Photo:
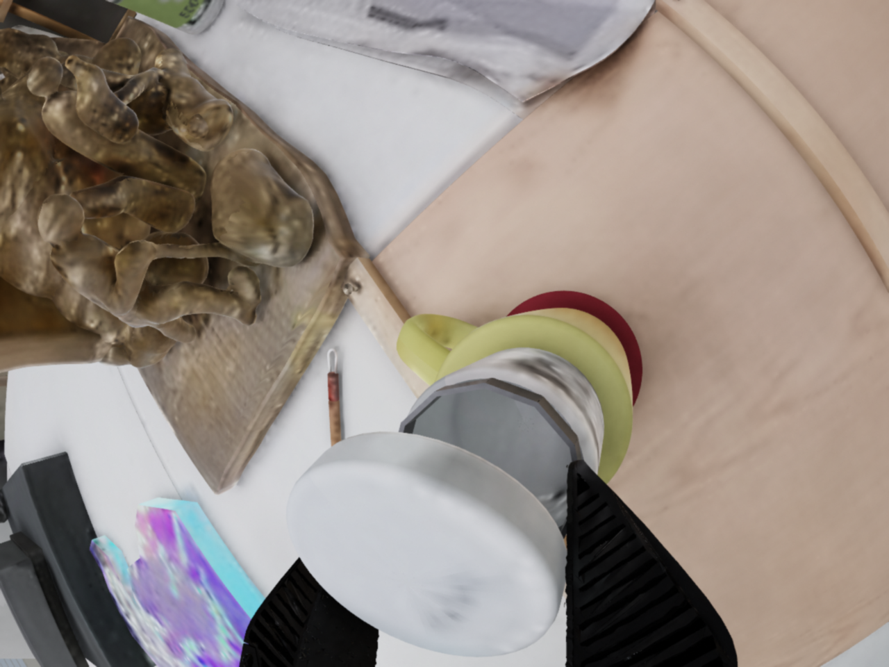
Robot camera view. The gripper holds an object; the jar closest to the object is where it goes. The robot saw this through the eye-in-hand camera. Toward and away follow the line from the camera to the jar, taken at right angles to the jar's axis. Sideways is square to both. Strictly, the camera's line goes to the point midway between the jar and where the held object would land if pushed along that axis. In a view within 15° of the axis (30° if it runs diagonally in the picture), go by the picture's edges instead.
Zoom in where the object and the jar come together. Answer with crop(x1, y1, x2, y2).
crop(160, 177, 650, 667)
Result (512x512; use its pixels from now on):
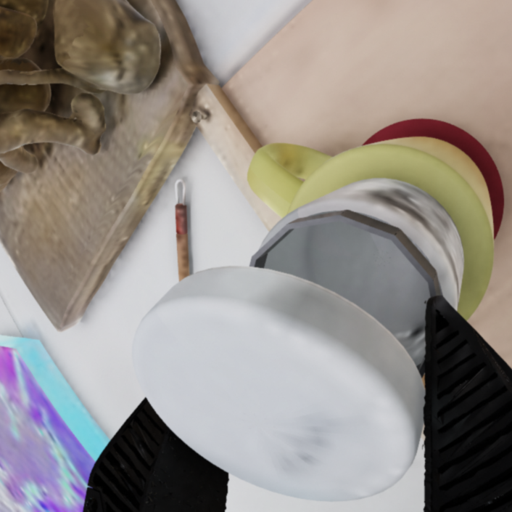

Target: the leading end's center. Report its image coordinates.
[280, 385]

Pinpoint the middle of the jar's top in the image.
[335, 319]

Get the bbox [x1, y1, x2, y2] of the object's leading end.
[157, 265, 427, 467]

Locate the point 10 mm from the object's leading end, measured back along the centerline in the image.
[260, 421]

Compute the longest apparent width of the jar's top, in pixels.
207 px

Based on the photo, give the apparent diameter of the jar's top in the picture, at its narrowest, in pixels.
181 px

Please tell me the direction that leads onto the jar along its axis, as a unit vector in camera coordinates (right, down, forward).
[0.38, -0.09, 0.92]

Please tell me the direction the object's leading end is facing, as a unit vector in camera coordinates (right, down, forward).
[0.35, -0.36, 0.86]

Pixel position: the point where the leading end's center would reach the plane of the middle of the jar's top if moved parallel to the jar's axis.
[323, 333]

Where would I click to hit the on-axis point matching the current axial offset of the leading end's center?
[293, 370]

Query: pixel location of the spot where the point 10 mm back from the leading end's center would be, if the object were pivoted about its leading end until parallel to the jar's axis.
[258, 411]

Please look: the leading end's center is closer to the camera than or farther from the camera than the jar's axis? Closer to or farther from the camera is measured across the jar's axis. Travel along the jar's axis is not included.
farther

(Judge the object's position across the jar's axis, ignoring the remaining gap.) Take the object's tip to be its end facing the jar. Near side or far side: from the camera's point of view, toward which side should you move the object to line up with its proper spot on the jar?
Near side

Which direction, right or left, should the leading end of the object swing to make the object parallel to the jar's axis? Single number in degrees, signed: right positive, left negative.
9

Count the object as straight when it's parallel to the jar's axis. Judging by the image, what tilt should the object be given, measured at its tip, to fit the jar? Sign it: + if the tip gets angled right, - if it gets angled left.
9°

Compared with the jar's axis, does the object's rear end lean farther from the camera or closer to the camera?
farther

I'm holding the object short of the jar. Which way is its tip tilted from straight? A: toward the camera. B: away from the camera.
A
